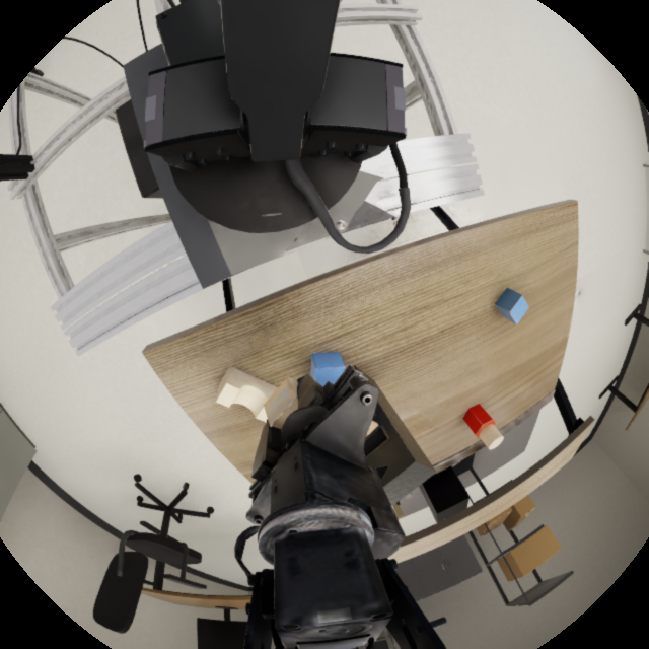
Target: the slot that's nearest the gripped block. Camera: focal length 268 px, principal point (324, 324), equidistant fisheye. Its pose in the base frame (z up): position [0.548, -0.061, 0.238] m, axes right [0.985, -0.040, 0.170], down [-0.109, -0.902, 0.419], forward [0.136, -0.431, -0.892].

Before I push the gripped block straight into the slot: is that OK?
No. Tilt the gripped block's rear end 7° toward the top of the picture and 5° further from the camera, pivoting on its leading end. Move the gripped block 7 mm toward the bottom of the picture and 4 mm nearer to the camera. Then slide it straight in.
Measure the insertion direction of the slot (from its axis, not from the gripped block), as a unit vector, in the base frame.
[0.68, -0.73, 0.00]
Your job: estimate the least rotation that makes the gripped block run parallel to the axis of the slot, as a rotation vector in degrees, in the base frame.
[-6, -5, -4]
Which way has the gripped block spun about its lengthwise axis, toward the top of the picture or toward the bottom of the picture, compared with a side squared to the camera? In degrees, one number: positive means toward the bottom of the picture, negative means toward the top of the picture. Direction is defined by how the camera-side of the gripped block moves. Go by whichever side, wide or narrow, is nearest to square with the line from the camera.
34
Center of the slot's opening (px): (369, 445)
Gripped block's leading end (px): (366, 435)
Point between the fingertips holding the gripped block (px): (296, 407)
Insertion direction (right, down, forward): [0.70, 0.59, 0.41]
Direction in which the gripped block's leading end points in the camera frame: [0.71, 0.48, 0.51]
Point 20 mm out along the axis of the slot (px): (354, 437)
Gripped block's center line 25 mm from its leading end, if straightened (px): (347, 424)
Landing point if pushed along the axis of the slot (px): (370, 437)
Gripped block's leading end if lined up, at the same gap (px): (365, 443)
